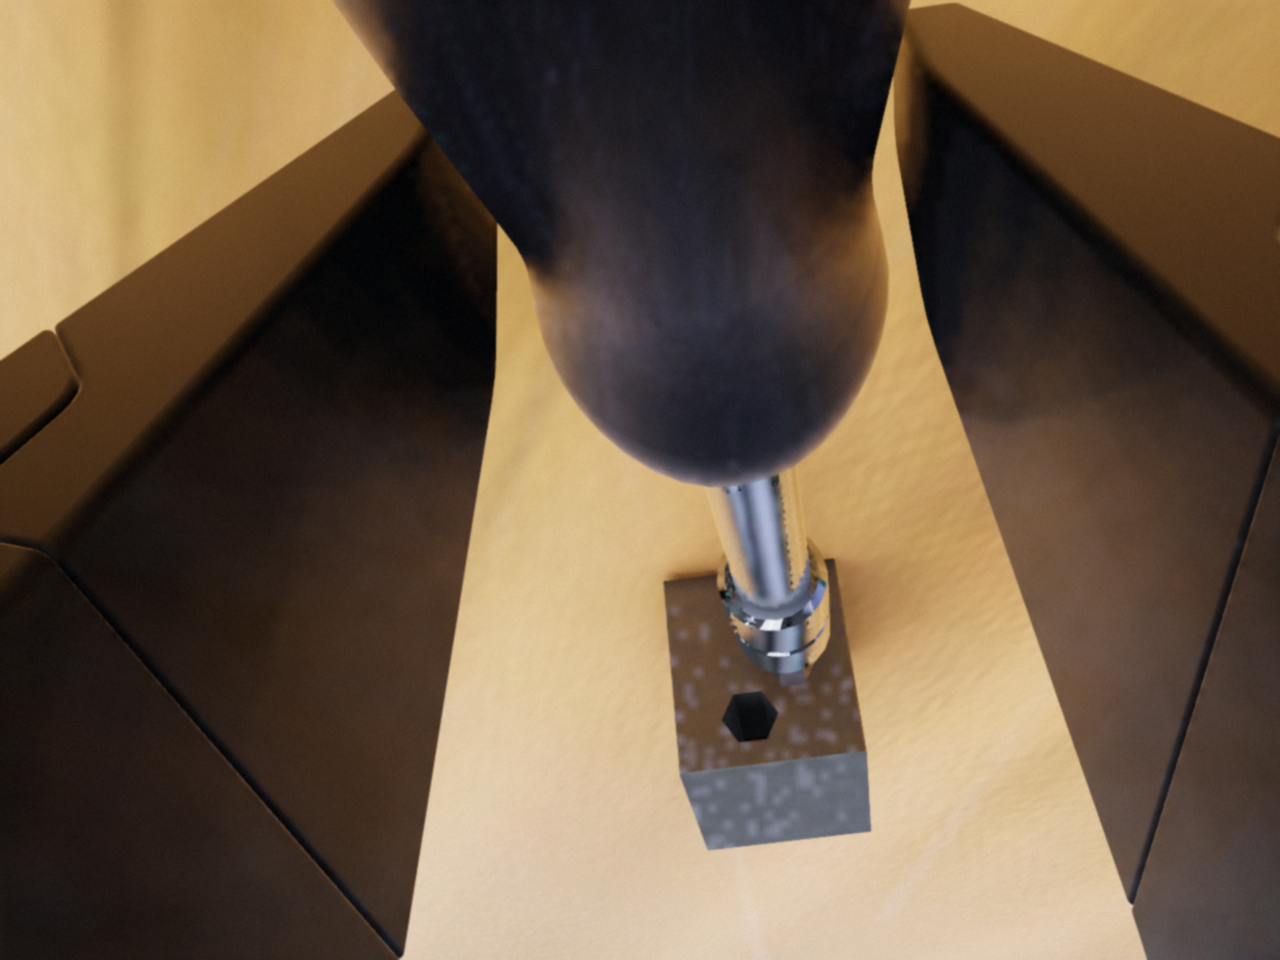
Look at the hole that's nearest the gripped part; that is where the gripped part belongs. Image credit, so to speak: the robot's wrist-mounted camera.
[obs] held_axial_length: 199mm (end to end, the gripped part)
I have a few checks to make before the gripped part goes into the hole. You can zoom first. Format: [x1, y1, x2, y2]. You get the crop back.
[630, 500, 890, 760]
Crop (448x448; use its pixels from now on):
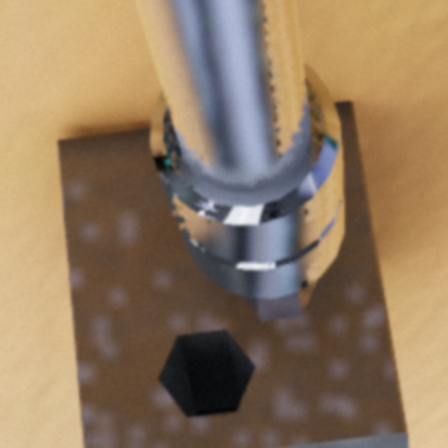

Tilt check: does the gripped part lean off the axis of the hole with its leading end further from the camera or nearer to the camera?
Further

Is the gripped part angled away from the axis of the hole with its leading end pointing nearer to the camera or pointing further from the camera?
Further

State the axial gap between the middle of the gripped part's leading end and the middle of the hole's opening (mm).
16.2

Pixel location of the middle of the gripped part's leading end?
[277, 287]

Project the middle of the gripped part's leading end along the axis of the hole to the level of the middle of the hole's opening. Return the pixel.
[289, 361]

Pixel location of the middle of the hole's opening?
[206, 372]

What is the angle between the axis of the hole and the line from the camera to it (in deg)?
23

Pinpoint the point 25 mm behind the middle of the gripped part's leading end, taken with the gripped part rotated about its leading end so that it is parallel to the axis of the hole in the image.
[256, 152]

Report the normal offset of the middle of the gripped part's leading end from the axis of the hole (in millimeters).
7.8
